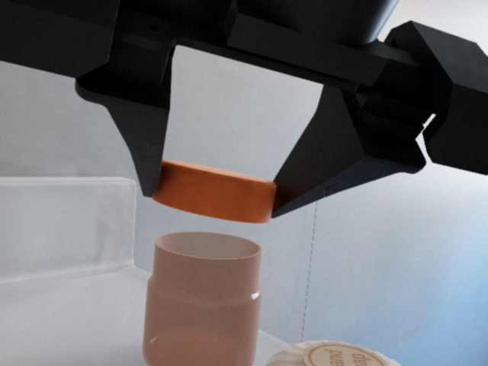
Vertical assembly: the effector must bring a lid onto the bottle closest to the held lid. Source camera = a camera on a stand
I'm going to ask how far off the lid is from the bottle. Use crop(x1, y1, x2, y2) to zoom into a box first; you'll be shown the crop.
crop(100, 120, 290, 310)
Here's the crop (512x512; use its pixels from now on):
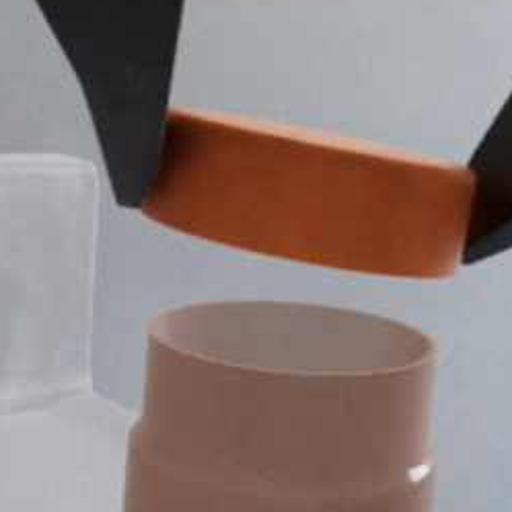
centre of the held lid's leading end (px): [300, 238]
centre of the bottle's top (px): [294, 333]
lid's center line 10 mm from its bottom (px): [311, 182]
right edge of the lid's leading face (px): [457, 269]
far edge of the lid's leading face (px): [301, 220]
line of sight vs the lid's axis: 83 degrees
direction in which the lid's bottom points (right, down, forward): [-0.20, 0.98, 0.06]
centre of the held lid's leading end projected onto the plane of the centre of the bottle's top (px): [292, 323]
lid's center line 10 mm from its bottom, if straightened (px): [305, 181]
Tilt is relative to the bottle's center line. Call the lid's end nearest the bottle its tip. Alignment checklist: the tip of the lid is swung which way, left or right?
left
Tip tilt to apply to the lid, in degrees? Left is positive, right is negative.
-6°
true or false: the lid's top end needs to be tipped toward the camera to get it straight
true
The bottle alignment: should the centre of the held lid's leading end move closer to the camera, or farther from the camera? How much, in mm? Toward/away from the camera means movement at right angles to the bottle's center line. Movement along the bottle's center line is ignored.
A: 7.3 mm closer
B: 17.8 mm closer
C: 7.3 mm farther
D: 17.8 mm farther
A
